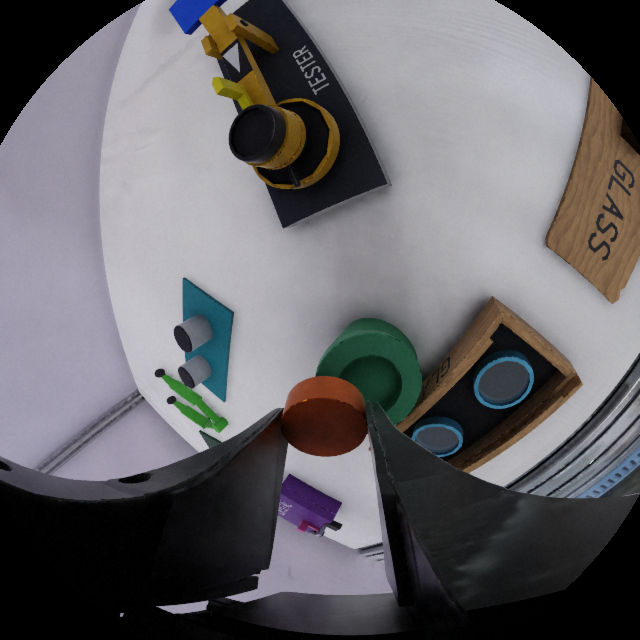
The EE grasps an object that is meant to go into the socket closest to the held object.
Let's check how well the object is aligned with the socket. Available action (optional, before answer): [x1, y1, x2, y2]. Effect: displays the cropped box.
[200, 250, 490, 540]
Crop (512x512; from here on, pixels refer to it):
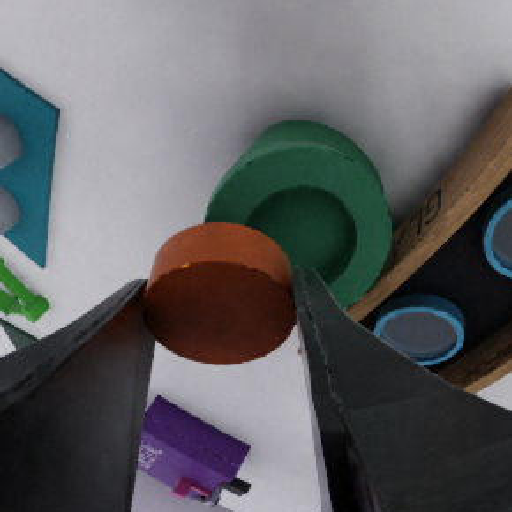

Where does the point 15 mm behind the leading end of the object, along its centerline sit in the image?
(218,320)

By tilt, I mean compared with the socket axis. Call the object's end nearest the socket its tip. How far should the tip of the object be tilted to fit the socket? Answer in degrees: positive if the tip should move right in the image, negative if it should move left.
-4°

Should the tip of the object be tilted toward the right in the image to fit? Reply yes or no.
no

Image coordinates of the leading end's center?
(221,278)

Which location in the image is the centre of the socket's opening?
(299,243)

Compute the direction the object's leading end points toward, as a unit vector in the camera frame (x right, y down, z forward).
[0.07, -0.37, 0.93]

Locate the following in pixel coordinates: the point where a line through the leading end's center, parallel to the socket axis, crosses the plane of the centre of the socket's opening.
(223,240)

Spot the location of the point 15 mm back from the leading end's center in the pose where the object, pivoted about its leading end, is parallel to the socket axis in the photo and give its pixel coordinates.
(219,306)

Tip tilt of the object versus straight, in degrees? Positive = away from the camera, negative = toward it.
-15°

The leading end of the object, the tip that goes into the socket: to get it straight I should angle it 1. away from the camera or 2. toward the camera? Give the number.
1

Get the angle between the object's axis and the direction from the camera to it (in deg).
42 deg

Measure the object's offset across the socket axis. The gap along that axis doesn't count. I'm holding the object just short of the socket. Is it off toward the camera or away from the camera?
It's off toward the camera.

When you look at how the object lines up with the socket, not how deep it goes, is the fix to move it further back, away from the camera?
Yes
